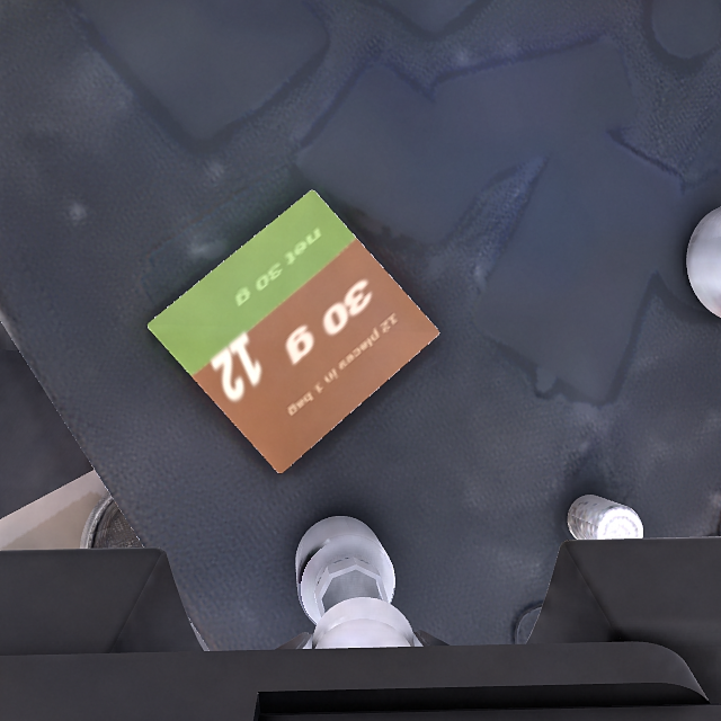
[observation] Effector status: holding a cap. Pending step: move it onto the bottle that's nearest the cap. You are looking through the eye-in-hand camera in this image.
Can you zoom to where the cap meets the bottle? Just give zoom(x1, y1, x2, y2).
zoom(230, 471, 480, 721)
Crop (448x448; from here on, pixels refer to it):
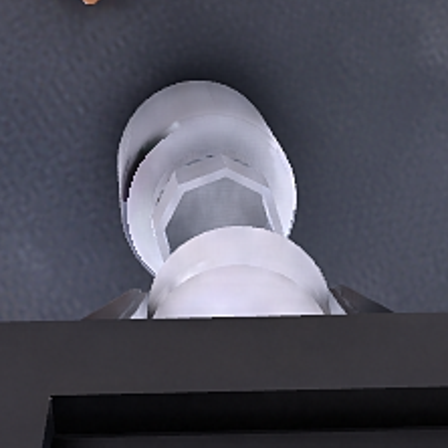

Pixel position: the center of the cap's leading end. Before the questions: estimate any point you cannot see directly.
(239, 307)

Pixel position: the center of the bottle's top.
(220, 234)

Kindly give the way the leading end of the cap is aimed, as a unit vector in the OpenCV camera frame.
[0.00, -0.12, 0.99]

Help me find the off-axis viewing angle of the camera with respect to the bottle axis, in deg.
23°

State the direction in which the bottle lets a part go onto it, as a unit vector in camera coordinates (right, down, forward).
[-0.15, 0.03, 0.99]

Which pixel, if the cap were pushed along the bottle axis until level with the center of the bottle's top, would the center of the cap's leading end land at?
(221, 253)

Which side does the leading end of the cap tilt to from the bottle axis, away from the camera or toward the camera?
Toward

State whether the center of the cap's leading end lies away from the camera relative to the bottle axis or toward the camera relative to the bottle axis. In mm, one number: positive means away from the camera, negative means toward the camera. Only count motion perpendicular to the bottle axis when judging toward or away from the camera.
2.9

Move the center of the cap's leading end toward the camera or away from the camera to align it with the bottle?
Toward

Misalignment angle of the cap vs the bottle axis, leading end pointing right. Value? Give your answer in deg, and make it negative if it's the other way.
11

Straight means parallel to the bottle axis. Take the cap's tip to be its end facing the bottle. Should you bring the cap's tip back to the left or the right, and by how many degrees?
The left, 11°
